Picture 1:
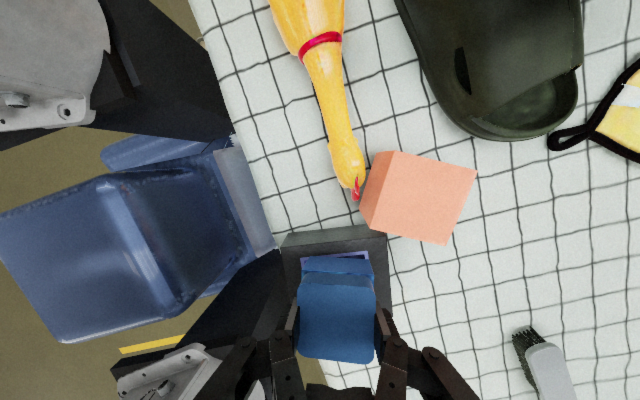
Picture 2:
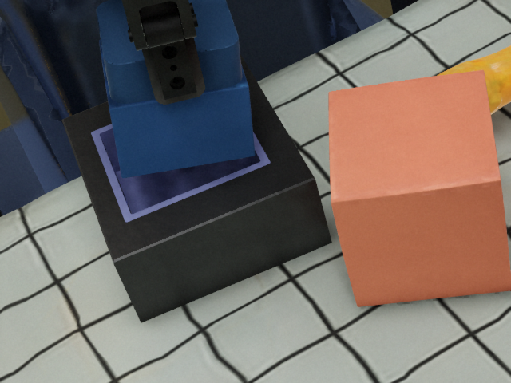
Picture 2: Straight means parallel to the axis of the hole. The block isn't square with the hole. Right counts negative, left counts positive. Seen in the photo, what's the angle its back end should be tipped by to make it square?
9.8°
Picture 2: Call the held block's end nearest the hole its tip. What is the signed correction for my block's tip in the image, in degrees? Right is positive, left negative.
9.8°
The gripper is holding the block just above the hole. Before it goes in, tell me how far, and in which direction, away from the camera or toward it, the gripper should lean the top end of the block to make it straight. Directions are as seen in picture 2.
4.2 degrees, toward the camera
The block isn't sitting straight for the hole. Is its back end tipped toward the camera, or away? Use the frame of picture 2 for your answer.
Away
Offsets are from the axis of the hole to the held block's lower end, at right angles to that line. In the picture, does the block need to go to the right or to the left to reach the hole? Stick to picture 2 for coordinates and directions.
It needs to go to the left.
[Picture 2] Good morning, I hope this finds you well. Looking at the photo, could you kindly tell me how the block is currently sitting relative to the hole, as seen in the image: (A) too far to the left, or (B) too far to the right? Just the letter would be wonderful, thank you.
B
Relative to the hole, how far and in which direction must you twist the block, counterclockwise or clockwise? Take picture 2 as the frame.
Twist it 8.0° counterclockwise.
